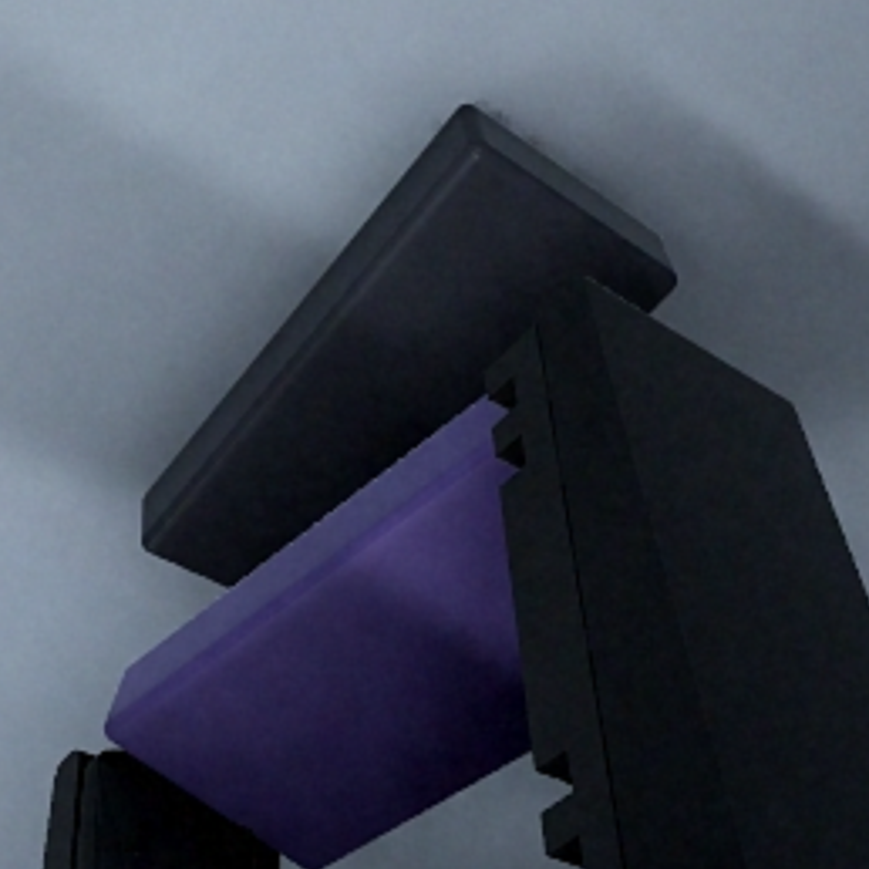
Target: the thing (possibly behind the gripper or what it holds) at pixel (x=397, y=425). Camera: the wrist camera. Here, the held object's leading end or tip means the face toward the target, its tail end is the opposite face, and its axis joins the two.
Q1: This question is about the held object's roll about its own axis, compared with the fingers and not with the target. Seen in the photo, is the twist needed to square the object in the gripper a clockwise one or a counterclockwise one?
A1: It's a counterclockwise twist.

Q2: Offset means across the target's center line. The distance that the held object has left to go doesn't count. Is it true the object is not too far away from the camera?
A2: Yes

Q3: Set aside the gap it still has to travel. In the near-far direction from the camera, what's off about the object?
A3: It's too near the camera.

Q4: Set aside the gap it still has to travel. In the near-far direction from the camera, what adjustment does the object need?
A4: Move it farther from the camera.

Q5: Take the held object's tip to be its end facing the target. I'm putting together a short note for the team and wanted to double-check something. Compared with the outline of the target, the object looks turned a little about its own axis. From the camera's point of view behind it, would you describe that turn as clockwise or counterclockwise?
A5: Clockwise

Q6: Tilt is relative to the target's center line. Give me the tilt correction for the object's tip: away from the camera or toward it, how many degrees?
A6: Toward the camera, 3°

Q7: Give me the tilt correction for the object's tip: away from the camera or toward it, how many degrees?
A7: Toward the camera, 3°

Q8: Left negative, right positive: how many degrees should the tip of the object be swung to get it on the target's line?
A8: -14°

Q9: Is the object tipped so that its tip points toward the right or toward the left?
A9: Its tip points toward the right.
